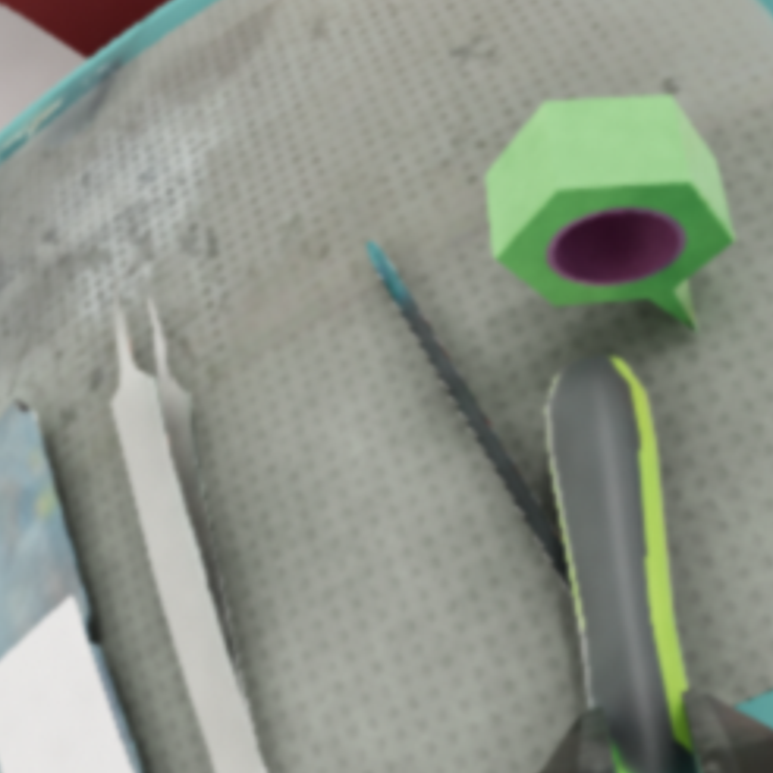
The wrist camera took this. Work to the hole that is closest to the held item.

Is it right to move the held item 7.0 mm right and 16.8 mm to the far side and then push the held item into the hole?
No. That move goes the wrong way. Move the held item 7.0 mm right and 16.8 mm to the near side. Then guide it straight in.

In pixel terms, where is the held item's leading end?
(591,367)

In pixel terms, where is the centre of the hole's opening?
(616,248)

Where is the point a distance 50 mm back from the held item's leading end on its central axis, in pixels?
(634,659)

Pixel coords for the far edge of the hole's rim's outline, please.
(620,281)

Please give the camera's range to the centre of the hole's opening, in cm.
15.2 cm

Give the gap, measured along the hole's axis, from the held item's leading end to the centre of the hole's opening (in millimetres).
12.1 mm

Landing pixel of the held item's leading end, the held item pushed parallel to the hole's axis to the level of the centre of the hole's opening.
(582,306)
